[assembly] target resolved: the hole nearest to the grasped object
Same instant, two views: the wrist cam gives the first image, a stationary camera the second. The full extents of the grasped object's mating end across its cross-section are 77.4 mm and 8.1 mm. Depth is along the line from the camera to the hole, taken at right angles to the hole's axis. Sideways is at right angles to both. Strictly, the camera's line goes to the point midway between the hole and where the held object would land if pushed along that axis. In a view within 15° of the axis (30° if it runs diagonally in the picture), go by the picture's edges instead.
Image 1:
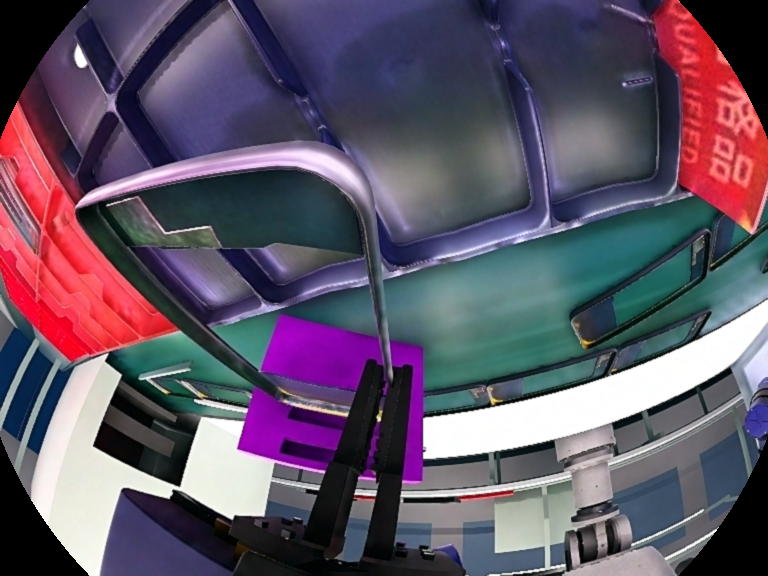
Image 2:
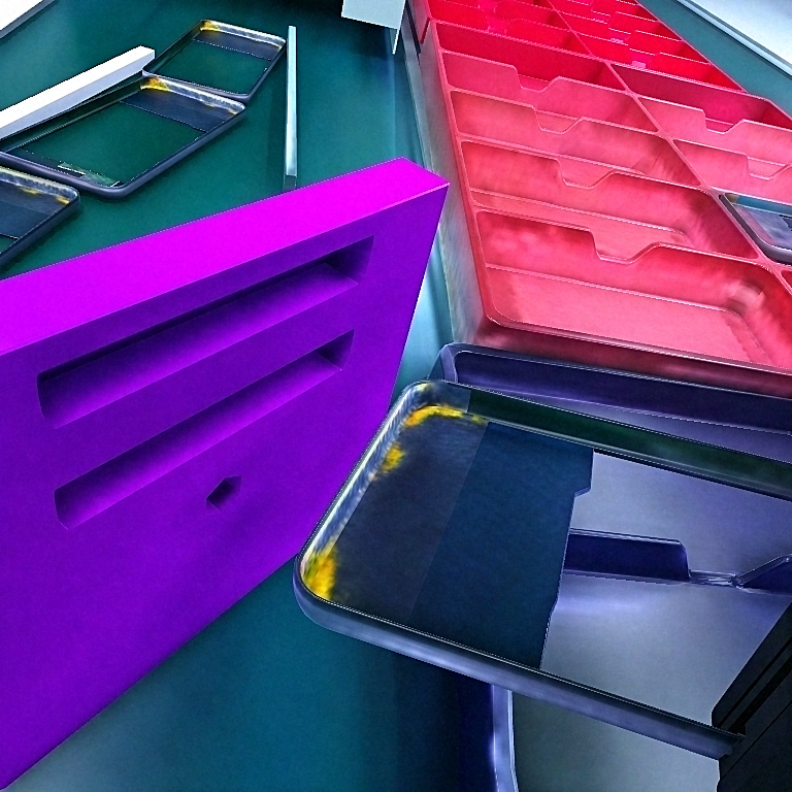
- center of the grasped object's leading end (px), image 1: (337, 409)
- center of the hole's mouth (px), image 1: (342, 422)
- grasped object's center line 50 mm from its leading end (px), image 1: (315, 389)
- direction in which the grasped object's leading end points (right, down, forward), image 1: [0.06, 0.58, 0.81]
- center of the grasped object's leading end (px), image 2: (356, 470)
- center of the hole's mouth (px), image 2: (230, 416)
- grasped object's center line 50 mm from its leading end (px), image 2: (595, 536)
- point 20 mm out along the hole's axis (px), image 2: (294, 467)
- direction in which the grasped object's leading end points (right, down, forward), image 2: [-0.95, -0.23, 0.22]
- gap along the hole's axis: 30.0 mm
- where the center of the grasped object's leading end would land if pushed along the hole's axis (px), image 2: (257, 396)
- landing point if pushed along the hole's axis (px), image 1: (331, 421)

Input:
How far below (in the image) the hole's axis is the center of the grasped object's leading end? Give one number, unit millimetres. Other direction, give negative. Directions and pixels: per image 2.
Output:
-7.3

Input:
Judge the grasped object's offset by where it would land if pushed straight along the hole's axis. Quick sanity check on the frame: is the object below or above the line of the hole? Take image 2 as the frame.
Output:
Above

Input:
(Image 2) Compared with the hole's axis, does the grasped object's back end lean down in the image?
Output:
no

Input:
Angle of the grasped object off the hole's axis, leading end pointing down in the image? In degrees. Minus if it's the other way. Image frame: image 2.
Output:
+21

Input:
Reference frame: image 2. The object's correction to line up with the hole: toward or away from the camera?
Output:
Toward

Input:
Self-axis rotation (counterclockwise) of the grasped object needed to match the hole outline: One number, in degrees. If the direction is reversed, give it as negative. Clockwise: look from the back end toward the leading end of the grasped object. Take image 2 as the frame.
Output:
+4

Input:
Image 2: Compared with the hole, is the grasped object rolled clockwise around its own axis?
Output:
yes

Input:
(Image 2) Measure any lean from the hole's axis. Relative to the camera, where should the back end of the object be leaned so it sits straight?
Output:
Toward the camera

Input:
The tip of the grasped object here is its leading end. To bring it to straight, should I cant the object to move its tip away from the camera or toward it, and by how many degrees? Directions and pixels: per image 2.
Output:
Tip away from the camera, 4°

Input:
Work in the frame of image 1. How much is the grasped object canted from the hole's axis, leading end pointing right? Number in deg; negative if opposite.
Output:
+15

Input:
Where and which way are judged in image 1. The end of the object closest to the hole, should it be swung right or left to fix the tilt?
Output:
It should be swung left.
